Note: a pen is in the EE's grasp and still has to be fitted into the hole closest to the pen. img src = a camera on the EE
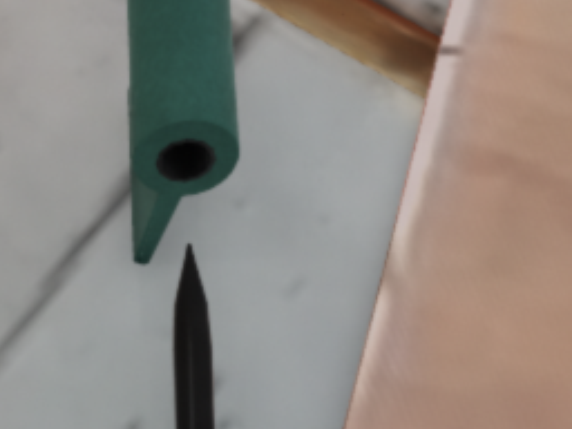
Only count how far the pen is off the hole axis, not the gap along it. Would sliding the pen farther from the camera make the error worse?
No
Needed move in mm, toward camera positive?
-1.7 mm
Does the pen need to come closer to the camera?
No.
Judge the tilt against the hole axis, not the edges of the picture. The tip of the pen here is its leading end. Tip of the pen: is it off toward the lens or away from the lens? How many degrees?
Toward the lens, 8.6°
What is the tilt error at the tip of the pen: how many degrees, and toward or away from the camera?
8.6° toward the camera
